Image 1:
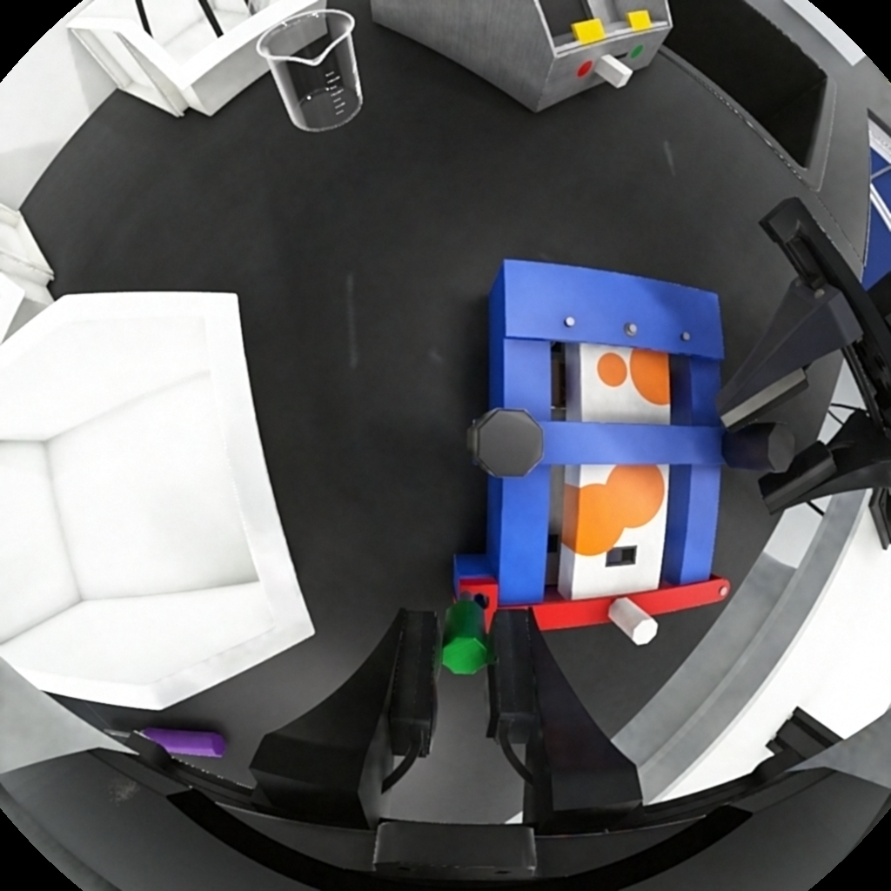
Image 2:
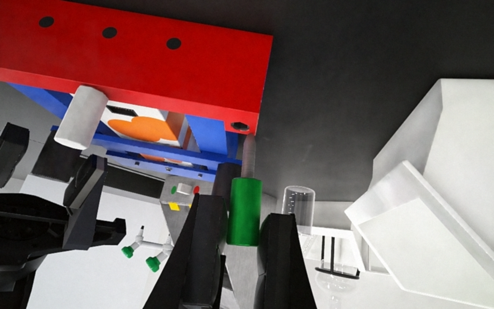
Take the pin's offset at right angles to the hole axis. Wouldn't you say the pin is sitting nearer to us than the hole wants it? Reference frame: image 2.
No

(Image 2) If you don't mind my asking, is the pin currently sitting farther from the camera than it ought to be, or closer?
farther

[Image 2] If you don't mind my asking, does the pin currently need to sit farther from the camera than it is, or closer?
closer

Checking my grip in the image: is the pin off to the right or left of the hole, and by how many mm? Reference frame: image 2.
Right, 5.9 mm

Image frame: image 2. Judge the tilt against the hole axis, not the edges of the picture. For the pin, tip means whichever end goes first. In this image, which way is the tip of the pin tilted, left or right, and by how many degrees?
Left, 6.0 degrees

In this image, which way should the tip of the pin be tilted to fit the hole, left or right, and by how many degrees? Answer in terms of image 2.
Right, 6.0 degrees

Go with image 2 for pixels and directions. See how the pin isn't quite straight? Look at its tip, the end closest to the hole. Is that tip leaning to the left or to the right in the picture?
Left
